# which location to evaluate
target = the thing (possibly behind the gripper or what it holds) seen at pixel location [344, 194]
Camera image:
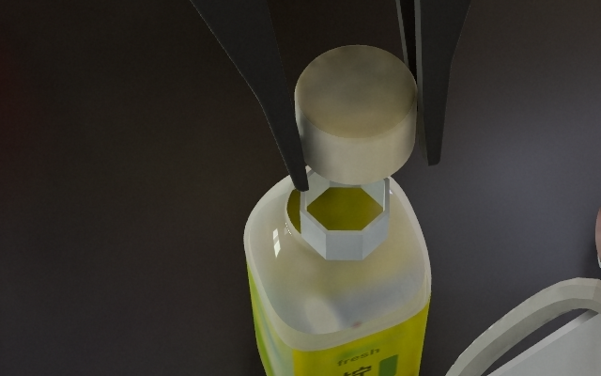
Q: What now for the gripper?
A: Tilt the gripped workpiece's back end 6° nearer to the camera, pivoting on its bottom. Move the gripped workpiece 3 mm to the left and 6 mm nearer to the camera. Then guide it straight on.
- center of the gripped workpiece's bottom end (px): [356, 135]
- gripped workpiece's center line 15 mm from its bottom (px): [355, 103]
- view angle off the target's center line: 28°
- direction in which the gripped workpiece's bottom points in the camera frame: [0.04, 0.57, 0.82]
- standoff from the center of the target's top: 24 mm
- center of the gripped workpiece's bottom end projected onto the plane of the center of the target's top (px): [355, 177]
